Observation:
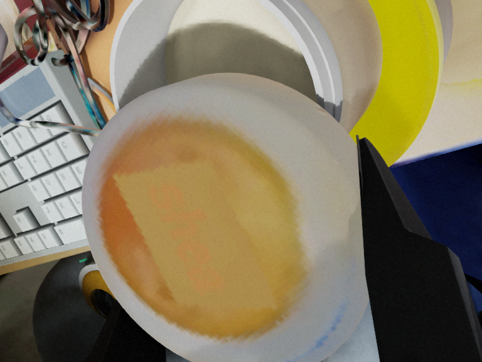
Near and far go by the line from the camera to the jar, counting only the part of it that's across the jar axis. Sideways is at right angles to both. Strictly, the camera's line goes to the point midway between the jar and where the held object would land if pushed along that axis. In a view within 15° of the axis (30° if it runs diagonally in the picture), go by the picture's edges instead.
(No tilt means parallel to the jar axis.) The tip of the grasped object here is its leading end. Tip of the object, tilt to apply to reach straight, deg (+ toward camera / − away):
8°

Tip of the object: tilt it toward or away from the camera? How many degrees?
Toward, 8°

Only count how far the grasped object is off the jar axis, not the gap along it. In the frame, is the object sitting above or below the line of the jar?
Below

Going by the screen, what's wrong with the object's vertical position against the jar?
It's low

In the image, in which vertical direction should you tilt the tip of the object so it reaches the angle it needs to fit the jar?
Up
